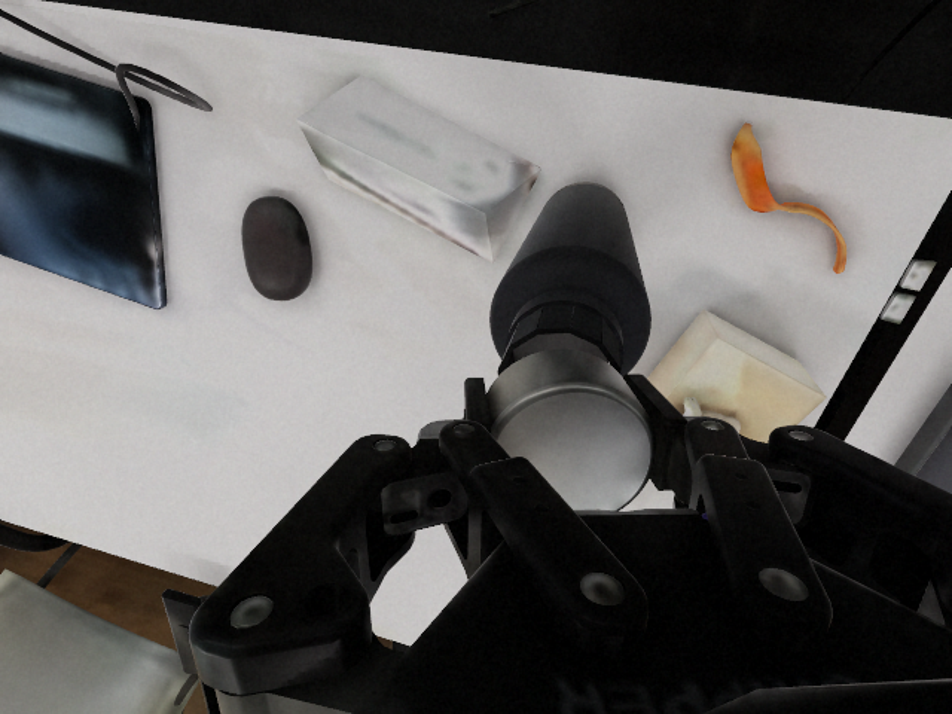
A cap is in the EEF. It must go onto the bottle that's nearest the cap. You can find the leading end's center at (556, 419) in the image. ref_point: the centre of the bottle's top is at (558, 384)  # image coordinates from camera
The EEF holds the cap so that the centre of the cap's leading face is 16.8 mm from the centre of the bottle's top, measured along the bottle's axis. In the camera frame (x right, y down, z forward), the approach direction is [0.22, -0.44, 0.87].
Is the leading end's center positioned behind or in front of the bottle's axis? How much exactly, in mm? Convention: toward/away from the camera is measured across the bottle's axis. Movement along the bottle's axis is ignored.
Behind, 4 mm

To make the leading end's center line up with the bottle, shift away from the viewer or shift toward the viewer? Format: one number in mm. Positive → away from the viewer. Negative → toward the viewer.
-4

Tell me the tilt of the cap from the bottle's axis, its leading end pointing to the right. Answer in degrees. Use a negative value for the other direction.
-13

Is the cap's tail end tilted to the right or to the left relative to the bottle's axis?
Right

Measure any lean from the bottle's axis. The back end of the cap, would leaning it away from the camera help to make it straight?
Yes

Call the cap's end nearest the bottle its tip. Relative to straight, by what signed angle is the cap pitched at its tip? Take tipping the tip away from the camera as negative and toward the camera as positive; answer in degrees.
-5°
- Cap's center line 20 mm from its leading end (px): (567, 454)
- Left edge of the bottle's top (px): (497, 375)
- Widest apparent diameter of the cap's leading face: 154 px
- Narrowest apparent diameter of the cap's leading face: 131 px
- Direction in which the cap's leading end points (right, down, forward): [-0.01, -0.39, 0.92]

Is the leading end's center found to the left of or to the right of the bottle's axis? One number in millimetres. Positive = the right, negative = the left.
1
